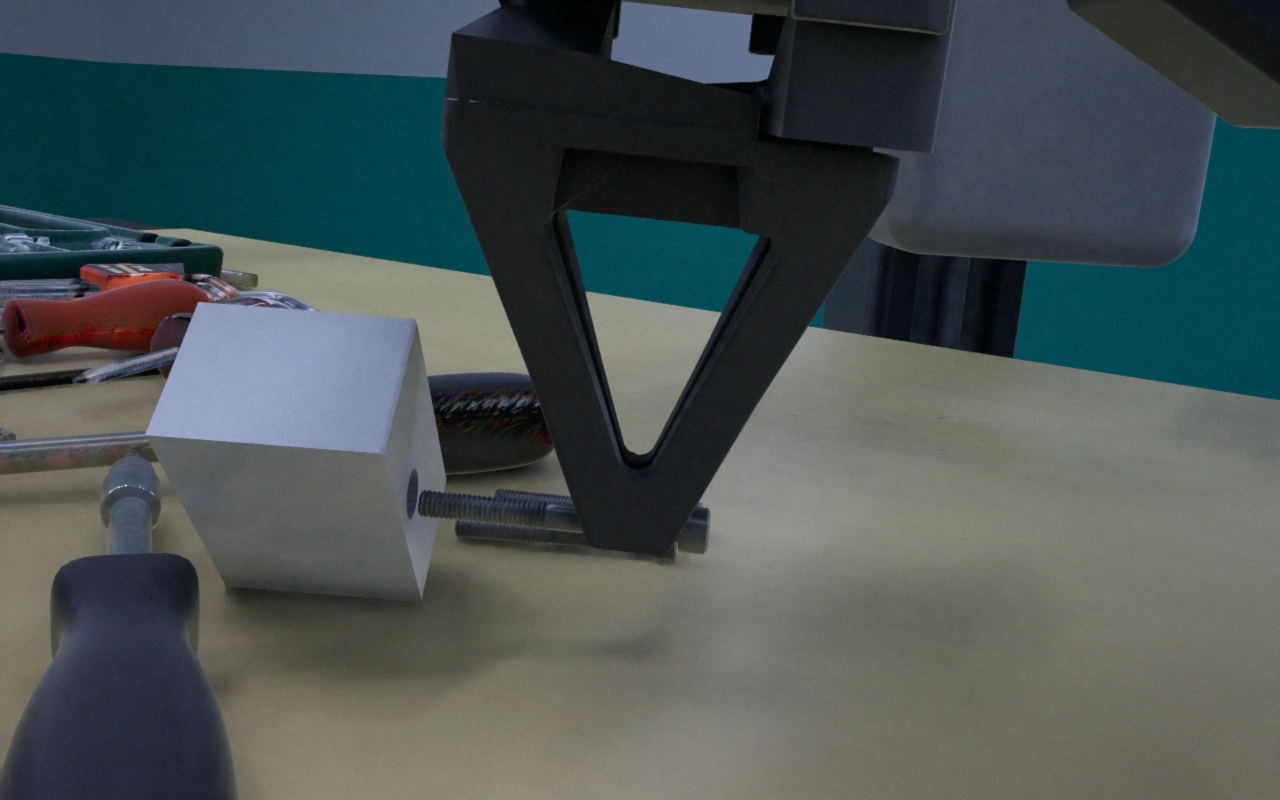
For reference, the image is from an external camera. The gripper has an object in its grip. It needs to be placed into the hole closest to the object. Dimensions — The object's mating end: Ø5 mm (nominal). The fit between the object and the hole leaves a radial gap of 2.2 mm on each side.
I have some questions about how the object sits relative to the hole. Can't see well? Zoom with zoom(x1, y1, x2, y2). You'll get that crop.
zoom(330, 370, 600, 640)
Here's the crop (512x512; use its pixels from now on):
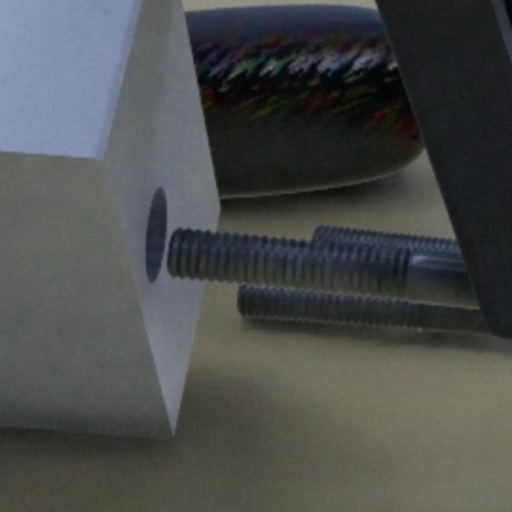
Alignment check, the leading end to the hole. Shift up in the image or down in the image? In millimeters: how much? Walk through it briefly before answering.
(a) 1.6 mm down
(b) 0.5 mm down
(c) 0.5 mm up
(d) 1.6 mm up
Leading end at [171, 252], hole at [156, 234]
Gap along the axis ≈ 2.2 mm
Pushed straight in, it lands at [148, 250]
Its miss has a component of 16.6 px down in the image
Scale that way ≈ 10.57 px/mm
Offset = 16.6 / 10.57 = 1.6 mm
Answer: d
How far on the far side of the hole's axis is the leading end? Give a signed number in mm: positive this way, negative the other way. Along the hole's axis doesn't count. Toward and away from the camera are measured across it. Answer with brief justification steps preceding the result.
Leading end at [171, 252], hole at [156, 234]
Gap along the axis ≈ 2.2 mm
Pushed straight in, it lands at [148, 250]
Its miss has a component of 6.1 px closer to the camera
Scale that way ≈ 2.18 px/mm
Offset = 6.1 / 2.18 = 2.8 mm
Answer: -2.8
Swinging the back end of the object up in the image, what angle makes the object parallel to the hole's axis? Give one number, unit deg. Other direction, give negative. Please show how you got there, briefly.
Leading end at [171, 252]
20 mm back along its center line: [382, 273]
If it were straight, that would be at [382, 269]
The difference has a component of 4.1 px down in the image
At about 10.66 px/mm, that's 4.1 / 10.66 = 0.4 mm
Its back end leans asin(0.4 / 20) = 1° that way, so its leading end points up in the image
Answer: 1
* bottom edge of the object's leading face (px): [168, 278]
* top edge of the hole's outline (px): [161, 185]
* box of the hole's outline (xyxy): [145, 186, 167, 282]
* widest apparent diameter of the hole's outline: 97 px
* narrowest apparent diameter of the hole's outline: 20 px
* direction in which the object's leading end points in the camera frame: [-1.00, -0.10, 0.01]
